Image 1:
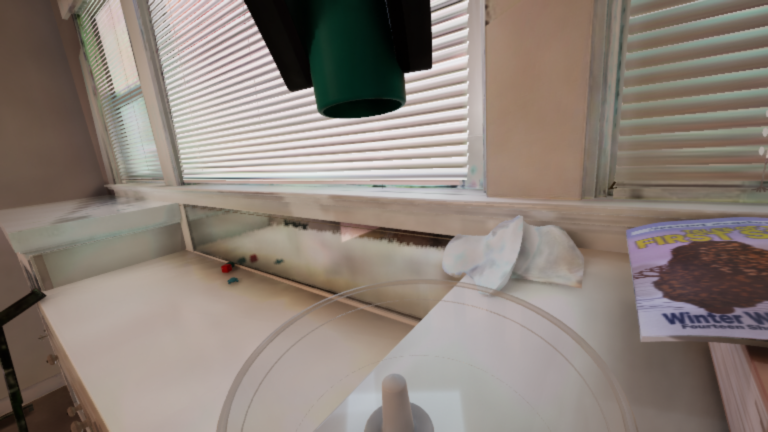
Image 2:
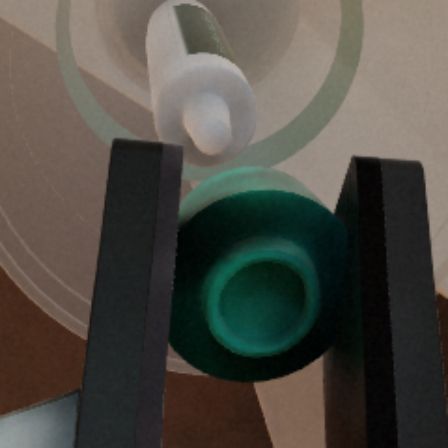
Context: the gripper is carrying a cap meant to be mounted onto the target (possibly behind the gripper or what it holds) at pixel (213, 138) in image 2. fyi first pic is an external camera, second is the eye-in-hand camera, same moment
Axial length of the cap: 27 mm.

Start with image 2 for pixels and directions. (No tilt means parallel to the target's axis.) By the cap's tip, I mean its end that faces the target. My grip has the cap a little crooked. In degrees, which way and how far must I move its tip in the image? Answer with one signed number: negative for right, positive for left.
2°

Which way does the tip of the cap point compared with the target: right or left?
Right

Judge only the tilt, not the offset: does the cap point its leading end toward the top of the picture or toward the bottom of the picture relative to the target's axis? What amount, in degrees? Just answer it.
down, 7 degrees

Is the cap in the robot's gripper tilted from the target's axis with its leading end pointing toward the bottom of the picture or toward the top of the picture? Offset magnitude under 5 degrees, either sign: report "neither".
down

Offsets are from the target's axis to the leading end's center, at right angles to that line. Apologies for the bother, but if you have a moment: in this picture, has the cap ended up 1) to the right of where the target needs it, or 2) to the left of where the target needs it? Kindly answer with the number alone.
2

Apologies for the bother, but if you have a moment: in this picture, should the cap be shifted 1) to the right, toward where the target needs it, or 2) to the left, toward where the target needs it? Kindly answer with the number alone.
1

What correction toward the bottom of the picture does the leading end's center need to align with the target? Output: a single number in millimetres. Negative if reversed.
3.8

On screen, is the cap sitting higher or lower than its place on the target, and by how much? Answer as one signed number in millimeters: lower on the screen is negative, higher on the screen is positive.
+3.8 mm
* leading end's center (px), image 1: (363, 109)
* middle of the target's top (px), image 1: (393, 377)
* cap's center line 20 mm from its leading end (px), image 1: (350, 7)
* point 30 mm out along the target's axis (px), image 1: (382, 262)
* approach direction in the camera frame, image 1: [0.09, 0.97, 0.23]
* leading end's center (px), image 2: (245, 242)
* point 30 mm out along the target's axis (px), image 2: (229, 192)
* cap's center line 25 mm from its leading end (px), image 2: (262, 298)
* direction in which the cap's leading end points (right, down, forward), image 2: [-0.11, 0.06, 0.99]
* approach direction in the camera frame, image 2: [-0.14, -0.06, 0.99]
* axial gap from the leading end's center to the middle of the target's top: 62.4 mm
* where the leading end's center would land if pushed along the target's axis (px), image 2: (205, 115)
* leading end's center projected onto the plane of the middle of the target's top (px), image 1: (388, 366)
